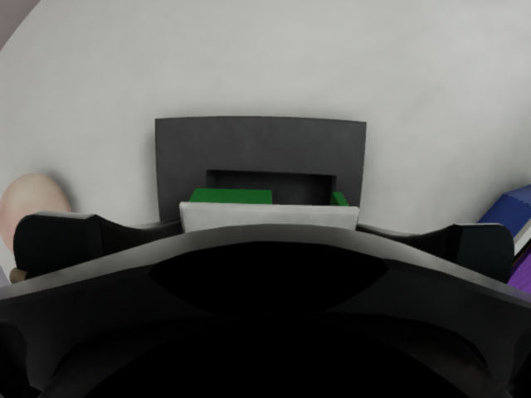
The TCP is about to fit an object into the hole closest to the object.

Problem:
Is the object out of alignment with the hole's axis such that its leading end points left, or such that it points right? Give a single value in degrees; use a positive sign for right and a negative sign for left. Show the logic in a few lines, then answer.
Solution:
Leading end at (267, 239)
10 mm back along its center line: (267, 253)
If it were straight, that would be at (264, 249)
The difference has a component of 4.0 px right
At about 2.53 px/mm, that's 4.0 / 2.53 = 1.6 mm
Its tail end leans asin(1.6 / 10) = 9° that way, so its leading end points left
Answer: -9
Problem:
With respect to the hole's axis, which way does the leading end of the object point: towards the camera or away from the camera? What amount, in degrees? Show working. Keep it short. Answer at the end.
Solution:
If it were straight, the object would be seen about 24° from end-on
It's seen about 34° from end-on
Its tail end leans 34 - 24 = 10° away from the camera, so its leading end points towards the camera
Answer: towards, 10°
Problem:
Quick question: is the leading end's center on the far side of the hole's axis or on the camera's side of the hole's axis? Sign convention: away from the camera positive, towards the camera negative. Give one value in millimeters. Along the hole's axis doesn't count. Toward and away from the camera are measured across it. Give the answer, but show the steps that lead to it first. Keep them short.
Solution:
Leading end at (267, 239), hole at (268, 222)
Gap along the axis ≈ 10.7 mm
Pushed straight in, it lands at (269, 230)
Its miss has a component of 7.1 px away from the camera
Scale that way ≈ 2.02 px/mm
Offset = 7.1 / 2.02 = 3.5 mm
Answer: +3.5
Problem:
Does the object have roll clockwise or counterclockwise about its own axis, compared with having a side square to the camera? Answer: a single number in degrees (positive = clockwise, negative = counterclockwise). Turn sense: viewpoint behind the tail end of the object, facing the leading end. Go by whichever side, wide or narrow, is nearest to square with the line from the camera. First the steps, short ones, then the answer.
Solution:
Across its leading end, its midline runs from (200, 237) to (333, 240)
Square to the camera, that would run from (200, 239) to (333, 238)
So it's rolled about 2° clockwise
Answer: +2
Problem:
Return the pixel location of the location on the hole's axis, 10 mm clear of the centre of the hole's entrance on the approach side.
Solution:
(265, 230)
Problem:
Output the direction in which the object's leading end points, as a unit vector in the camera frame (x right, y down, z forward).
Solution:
[0.00, -0.43, 0.90]
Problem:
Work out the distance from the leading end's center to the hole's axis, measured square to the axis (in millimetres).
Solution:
3.9 mm
